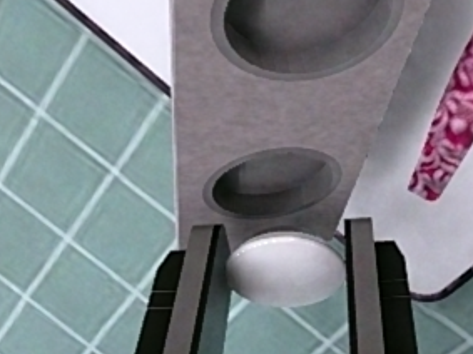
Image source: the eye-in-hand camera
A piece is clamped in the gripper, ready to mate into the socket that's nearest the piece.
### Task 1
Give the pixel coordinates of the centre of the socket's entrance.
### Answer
[274, 186]
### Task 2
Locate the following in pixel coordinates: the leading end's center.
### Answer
[287, 248]
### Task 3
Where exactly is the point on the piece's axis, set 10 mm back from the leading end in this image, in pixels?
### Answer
[285, 284]
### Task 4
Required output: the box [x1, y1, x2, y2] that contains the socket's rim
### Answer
[212, 152, 333, 215]
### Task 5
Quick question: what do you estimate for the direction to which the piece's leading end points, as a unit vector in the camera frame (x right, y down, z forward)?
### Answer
[-0.05, -0.67, 0.74]
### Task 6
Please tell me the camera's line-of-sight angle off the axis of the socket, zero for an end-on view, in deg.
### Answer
61°
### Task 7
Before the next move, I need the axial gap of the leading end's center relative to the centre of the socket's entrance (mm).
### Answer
13.2 mm
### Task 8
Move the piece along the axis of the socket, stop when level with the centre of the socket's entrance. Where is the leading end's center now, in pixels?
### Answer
[279, 201]
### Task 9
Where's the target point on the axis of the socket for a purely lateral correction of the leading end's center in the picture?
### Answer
[282, 234]
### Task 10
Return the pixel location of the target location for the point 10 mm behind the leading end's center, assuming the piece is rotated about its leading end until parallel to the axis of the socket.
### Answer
[293, 287]
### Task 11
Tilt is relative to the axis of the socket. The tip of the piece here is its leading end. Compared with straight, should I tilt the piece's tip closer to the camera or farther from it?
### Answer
Closer to the camera.
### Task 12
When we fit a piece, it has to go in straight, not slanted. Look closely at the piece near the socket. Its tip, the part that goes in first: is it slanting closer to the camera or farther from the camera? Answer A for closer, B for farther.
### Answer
B
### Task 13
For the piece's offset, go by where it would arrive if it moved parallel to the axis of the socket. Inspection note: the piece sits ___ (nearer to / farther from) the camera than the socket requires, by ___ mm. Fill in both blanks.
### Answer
Farther from, 8.6 mm
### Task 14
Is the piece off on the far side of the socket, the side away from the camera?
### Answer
Yes
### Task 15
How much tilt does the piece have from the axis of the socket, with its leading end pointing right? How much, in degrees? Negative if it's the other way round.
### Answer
10
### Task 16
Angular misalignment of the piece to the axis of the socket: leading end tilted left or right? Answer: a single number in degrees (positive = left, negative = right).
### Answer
-10
